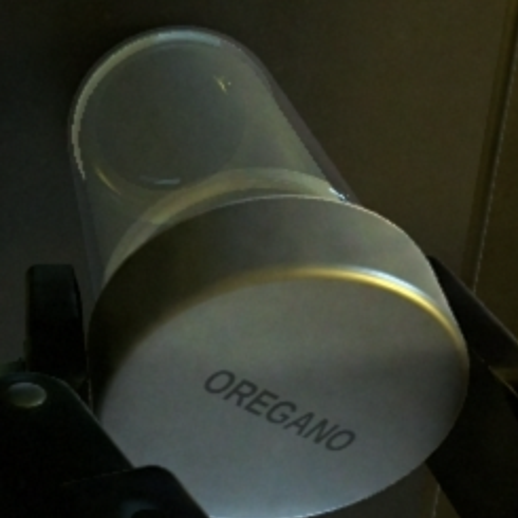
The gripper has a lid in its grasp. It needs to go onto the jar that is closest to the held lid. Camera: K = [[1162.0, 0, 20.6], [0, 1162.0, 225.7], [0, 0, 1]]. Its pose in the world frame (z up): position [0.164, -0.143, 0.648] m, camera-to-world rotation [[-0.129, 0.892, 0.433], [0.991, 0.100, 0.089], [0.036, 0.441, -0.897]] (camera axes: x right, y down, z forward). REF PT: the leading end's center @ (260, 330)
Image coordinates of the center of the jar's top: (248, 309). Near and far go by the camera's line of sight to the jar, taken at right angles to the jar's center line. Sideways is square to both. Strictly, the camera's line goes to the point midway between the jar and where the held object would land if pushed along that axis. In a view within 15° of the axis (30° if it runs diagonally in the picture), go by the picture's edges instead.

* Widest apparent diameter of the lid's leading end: 355 px
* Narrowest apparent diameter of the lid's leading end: 246 px
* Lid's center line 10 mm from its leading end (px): (275, 387)
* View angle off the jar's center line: 33 degrees
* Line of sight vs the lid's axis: 46 degrees
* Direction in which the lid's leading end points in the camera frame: [-0.02, -0.63, 0.78]
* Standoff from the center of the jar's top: 20 mm
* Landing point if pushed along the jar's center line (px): (228, 256)
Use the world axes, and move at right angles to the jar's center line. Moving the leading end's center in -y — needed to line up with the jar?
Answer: No
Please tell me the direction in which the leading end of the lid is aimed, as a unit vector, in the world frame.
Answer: [-0.22, -0.02, -0.98]
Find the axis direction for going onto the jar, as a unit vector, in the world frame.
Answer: [0.00, 0.00, -1.00]
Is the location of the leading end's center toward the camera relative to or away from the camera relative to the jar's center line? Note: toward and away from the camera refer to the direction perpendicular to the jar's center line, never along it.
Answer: Toward
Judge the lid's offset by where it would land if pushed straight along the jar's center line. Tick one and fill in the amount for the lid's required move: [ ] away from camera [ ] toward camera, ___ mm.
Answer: Away from camera, 10 mm
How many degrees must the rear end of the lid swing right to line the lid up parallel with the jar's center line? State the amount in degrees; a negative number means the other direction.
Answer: +6
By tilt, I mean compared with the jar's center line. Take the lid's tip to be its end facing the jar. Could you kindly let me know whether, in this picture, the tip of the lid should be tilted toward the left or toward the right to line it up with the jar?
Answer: The tip should be tilted toward the left.
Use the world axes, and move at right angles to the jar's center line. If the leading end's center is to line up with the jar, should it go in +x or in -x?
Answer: +x
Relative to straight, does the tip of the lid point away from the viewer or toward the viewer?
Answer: toward
